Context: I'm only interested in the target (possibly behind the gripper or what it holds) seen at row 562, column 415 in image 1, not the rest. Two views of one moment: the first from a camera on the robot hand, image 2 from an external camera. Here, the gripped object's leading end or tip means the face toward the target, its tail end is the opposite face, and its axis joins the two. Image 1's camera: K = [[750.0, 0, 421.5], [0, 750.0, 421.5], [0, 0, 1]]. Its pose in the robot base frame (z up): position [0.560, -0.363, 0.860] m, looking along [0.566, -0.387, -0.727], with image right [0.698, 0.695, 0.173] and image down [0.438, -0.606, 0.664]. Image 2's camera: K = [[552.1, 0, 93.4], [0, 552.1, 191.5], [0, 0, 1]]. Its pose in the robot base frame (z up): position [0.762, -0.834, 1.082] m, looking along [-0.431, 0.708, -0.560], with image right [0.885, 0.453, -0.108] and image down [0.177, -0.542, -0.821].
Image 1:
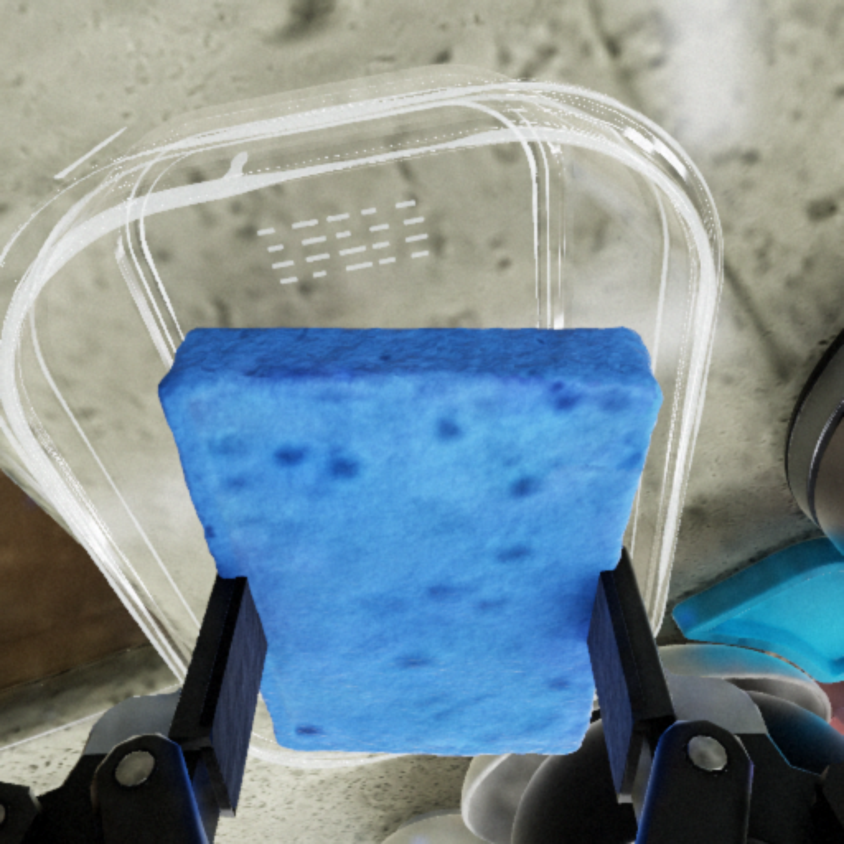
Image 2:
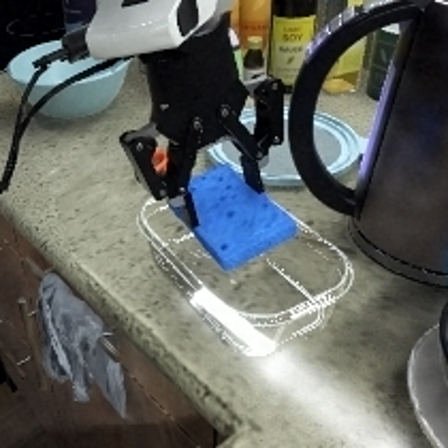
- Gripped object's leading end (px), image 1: (423, 556)
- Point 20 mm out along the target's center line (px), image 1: (431, 641)
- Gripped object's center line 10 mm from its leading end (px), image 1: (421, 598)
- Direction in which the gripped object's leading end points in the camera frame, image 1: [0.03, -0.66, 0.75]
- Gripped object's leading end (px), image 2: (227, 218)
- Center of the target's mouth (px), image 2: (235, 235)
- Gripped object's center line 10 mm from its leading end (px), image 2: (225, 209)
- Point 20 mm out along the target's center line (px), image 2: (235, 218)
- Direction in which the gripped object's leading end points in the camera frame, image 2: [0.30, 0.76, 0.58]
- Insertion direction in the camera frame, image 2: [0.11, 0.82, 0.56]
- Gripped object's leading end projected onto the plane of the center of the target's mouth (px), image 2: (226, 226)
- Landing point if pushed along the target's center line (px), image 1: (415, 519)

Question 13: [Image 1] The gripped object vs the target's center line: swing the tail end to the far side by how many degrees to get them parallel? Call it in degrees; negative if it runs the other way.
2

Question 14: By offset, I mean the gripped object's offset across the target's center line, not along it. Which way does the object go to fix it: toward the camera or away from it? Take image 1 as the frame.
Away from the camera, 14.8 mm.

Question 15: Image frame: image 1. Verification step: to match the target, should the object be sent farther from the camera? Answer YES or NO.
YES

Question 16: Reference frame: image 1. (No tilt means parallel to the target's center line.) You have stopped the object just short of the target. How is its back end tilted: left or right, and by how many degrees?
Left, 12°

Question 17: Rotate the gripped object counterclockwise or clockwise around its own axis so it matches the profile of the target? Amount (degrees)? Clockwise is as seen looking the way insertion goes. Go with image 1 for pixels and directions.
5° counterclockwise

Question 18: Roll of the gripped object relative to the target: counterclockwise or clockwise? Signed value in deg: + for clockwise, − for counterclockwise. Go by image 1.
5

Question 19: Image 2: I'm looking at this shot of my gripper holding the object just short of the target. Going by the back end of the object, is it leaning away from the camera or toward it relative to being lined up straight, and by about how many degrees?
Toward the camera, 6°

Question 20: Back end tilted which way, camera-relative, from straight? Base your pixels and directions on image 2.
Toward the camera.

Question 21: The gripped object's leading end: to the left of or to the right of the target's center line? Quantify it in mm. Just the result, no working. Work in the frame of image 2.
7.6 mm left
